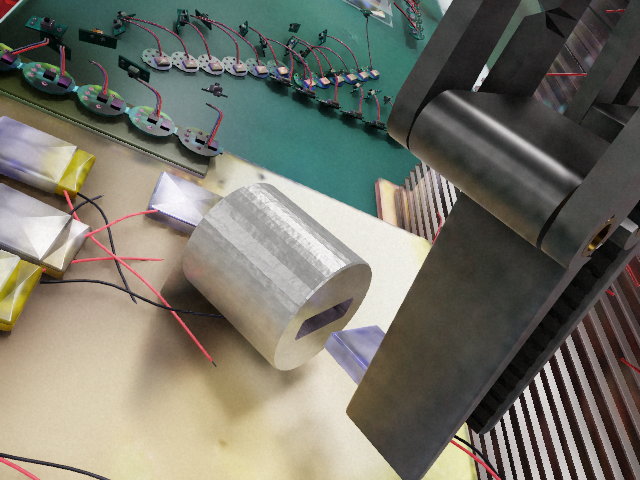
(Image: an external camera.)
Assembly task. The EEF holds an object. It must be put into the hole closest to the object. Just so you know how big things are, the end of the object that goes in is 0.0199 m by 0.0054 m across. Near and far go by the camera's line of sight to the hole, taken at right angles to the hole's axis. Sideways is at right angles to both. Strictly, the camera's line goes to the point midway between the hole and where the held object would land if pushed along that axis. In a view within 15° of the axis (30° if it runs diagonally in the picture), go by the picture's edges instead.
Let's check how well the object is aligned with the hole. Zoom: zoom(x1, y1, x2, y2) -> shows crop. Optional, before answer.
zoom(180, 110, 550, 480)
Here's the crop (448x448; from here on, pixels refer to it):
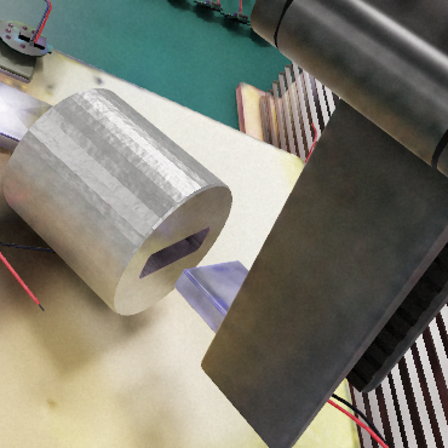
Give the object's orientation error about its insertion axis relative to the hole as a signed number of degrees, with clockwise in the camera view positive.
11°
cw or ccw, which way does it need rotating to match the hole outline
ccw
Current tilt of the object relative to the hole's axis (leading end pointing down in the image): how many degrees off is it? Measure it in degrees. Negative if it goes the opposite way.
-4
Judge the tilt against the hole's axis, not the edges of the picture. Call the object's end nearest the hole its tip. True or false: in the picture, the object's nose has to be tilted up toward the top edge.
False
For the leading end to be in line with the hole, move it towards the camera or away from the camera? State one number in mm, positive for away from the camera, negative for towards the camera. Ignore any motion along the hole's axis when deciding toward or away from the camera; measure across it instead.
0.9
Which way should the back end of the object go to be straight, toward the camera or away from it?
Away from the camera, by 6°.
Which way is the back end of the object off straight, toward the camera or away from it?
Toward the camera, by 6°.
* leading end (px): (205,271)
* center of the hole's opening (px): (175,252)
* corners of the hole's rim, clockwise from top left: (149,255), (211,225), (199,248), (137,280)
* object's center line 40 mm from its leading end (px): (344,418)
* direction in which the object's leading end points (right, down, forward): [-0.61, -0.60, 0.51]
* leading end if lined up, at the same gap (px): (202,276)
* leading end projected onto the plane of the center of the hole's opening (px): (178,246)
